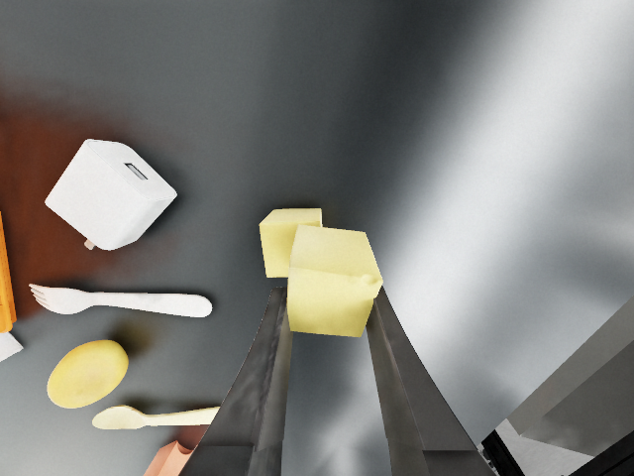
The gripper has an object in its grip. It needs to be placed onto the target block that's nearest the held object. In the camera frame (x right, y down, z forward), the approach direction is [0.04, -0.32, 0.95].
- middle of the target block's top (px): x=291, y=251
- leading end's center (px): x=327, y=255
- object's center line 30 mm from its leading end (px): x=328, y=299
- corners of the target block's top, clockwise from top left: x=258, y=222, x=320, y=221, x=322, y=277, x=265, y=278
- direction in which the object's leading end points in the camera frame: [0.02, -0.52, 0.86]
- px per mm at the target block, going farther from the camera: 1.6
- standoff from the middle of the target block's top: 7.3 mm
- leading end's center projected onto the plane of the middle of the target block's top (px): x=327, y=250

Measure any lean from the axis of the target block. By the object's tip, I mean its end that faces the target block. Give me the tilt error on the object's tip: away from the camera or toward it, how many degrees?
Toward the camera, 12°

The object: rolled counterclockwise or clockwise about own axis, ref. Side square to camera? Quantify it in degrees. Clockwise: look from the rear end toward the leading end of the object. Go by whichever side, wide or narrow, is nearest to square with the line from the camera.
clockwise, 10 deg

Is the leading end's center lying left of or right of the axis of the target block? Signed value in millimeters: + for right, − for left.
+19.7

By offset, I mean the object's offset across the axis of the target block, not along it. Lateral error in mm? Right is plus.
19.7 mm

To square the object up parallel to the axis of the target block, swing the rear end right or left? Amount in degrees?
left, 4 deg

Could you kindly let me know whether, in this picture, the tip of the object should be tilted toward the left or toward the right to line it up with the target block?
The tip should be tilted toward the right.

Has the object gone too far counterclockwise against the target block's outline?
No

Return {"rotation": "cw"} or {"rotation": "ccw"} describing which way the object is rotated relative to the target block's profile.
{"rotation": "cw"}

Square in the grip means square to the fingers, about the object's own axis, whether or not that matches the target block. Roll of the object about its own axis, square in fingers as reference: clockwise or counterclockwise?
clockwise

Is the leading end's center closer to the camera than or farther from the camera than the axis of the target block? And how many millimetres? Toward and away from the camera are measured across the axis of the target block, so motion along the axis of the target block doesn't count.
closer, 4.7 mm

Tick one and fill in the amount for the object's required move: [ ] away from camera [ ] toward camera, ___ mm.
Away from camera, 4.7 mm
